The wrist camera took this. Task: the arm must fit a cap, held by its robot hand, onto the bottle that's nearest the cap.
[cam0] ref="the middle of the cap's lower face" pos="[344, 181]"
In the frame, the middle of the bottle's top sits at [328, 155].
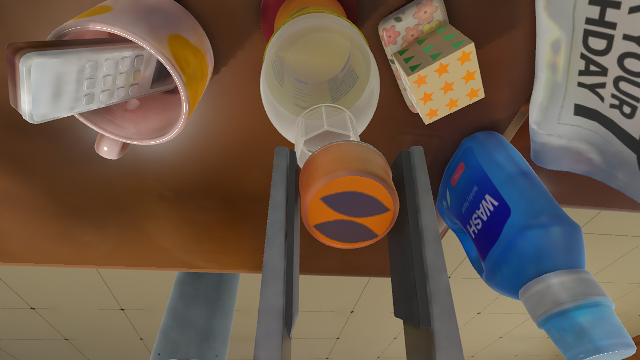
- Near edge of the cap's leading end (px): [339, 139]
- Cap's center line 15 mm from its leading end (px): [348, 204]
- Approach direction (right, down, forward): [-0.06, -0.68, 0.73]
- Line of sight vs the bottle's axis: 38°
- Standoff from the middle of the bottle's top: 16.6 mm
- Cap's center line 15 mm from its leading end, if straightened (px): [350, 212]
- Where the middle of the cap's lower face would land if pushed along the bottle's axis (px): [340, 154]
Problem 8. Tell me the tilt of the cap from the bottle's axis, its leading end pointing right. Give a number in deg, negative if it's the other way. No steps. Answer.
1
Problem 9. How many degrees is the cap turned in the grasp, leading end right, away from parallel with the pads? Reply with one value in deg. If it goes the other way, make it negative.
0
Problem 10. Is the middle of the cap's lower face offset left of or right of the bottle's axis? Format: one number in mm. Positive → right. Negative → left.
4.6
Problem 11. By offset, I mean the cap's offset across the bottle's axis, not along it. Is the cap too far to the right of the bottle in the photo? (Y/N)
Y
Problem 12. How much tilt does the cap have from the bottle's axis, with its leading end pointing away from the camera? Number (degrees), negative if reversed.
13
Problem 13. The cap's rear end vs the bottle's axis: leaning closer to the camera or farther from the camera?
Closer
